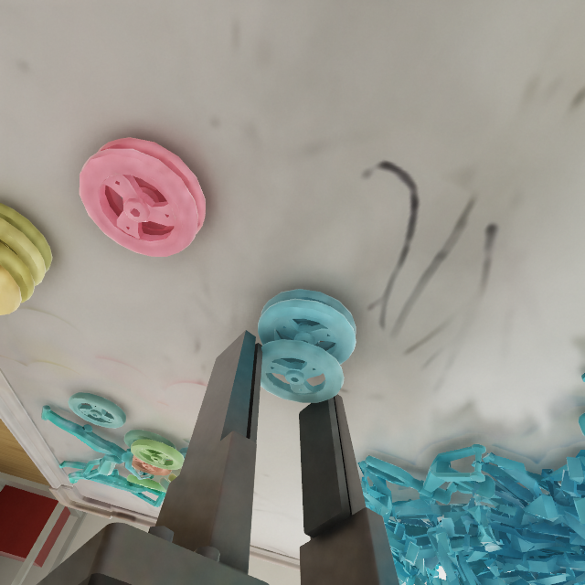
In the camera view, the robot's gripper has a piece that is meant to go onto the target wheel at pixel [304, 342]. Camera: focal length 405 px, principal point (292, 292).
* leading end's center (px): (297, 366)
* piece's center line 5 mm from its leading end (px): (294, 379)
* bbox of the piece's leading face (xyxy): [253, 337, 343, 392]
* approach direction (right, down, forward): [0.20, -0.69, 0.69]

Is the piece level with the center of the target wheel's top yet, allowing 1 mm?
yes
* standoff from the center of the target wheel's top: 0.7 mm
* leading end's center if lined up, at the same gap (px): (303, 344)
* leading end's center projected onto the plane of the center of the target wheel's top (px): (298, 365)
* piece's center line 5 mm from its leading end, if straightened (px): (294, 379)

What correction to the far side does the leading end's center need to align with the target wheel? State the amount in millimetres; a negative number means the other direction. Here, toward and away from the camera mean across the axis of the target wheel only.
-12.4

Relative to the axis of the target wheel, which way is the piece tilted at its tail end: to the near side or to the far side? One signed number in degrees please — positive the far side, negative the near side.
-1
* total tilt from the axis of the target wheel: 1°
